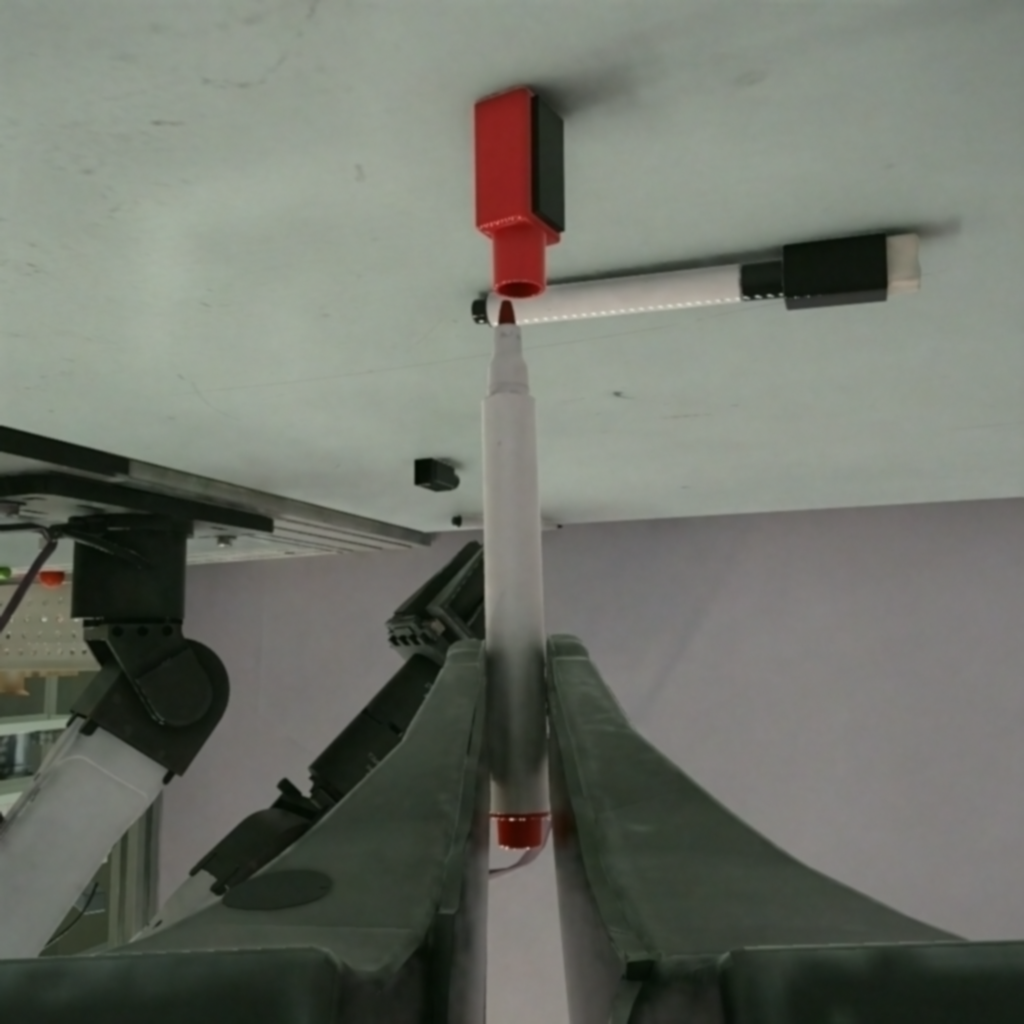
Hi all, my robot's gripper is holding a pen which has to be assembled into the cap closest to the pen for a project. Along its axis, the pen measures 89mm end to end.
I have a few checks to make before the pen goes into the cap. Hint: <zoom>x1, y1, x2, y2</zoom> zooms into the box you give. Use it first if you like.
<zoom>380, 230, 610, 460</zoom>
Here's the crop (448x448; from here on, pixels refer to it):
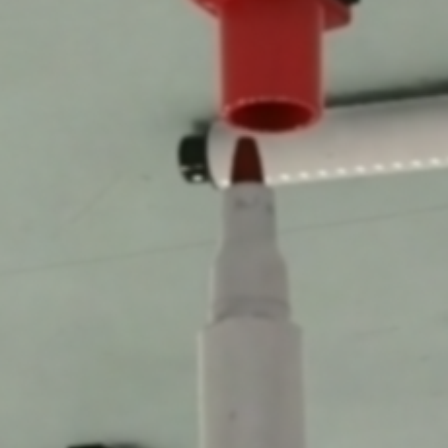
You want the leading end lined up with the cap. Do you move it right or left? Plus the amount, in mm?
Right, 2 mm
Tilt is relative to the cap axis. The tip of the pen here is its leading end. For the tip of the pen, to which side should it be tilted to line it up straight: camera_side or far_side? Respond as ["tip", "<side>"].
["tip", "camera_side"]
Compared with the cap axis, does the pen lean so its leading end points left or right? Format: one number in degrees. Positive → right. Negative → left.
-1
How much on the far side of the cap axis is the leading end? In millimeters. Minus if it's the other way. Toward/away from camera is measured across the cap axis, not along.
-2
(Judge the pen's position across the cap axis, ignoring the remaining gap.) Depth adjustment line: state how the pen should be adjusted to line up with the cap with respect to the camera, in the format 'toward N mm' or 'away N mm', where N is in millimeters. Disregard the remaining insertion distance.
away 2 mm
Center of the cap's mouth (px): (271, 116)
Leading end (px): (246, 138)
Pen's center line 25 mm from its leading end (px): (253, 409)
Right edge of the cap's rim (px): (313, 115)
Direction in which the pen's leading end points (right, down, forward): [-0.03, -0.97, 0.22]
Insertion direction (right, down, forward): [-0.01, -0.99, 0.14]
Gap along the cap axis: 3 mm
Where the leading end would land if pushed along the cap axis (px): (245, 109)
